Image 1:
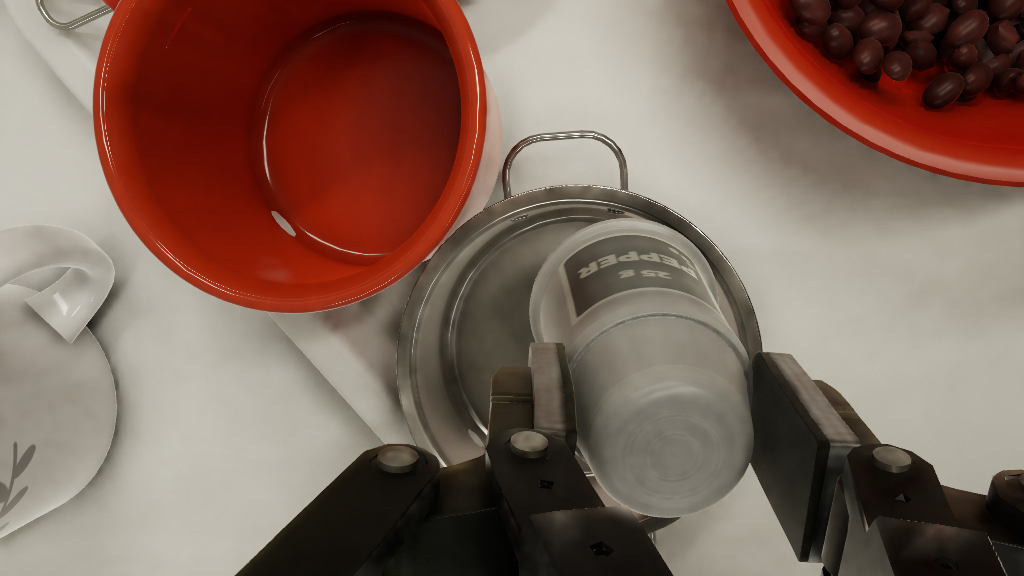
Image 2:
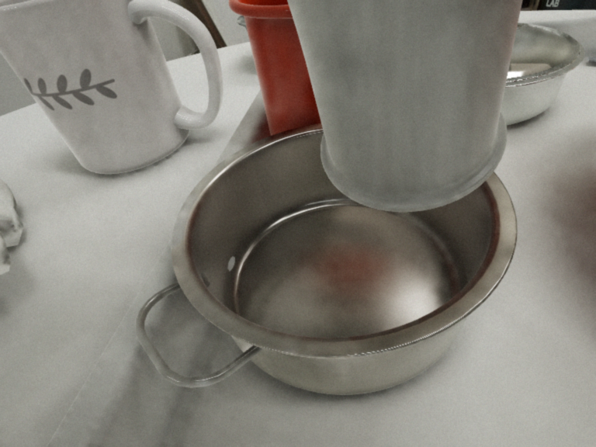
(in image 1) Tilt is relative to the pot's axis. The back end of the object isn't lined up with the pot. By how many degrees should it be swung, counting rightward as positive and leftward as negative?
-6°
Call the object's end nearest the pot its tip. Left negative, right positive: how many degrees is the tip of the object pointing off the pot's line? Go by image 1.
-6°
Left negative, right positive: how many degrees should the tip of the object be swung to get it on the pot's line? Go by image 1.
6°
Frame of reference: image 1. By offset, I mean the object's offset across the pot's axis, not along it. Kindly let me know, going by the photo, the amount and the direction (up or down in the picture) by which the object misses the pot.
Up, 18.4 mm
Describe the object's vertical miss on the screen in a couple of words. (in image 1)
Too far up
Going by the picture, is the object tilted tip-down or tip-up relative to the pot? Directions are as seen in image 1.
tip-up
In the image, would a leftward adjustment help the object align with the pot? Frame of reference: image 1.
Yes
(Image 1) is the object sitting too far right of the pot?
yes
